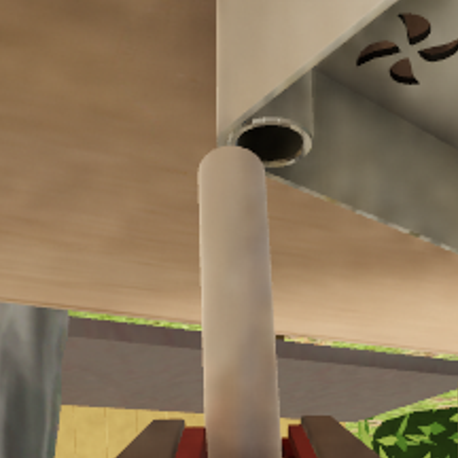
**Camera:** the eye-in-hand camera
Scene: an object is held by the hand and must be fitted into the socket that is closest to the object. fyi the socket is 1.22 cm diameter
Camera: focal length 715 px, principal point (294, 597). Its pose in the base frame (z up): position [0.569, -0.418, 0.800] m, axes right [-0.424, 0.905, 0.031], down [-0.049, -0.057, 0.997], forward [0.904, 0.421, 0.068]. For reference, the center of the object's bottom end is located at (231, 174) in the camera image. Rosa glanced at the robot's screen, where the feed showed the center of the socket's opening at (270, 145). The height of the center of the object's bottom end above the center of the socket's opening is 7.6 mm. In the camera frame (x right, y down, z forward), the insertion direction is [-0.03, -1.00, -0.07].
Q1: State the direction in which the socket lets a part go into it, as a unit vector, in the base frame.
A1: [0.00, 0.00, -1.00]
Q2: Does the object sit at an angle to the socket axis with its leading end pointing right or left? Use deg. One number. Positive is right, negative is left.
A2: -1
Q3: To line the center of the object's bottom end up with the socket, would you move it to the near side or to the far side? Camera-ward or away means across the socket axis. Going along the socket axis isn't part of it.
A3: far side
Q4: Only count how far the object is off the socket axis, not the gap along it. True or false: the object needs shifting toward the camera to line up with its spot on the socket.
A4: False
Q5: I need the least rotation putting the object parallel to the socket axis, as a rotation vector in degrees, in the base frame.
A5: [-7, 19, 0]
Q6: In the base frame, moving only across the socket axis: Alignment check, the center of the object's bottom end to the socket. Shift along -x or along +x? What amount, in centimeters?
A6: +x, 0.16 cm
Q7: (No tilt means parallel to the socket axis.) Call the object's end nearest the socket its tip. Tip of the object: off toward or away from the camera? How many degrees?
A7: Away, 21°
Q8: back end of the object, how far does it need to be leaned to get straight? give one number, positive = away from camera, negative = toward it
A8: +21°
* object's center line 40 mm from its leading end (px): (240, 363)
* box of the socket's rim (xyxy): [237, 125, 303, 162]
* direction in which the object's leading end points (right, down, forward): [-0.06, -0.96, 0.29]
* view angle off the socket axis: 62 degrees
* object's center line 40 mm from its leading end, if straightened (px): (239, 396)
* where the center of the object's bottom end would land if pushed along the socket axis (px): (230, 130)
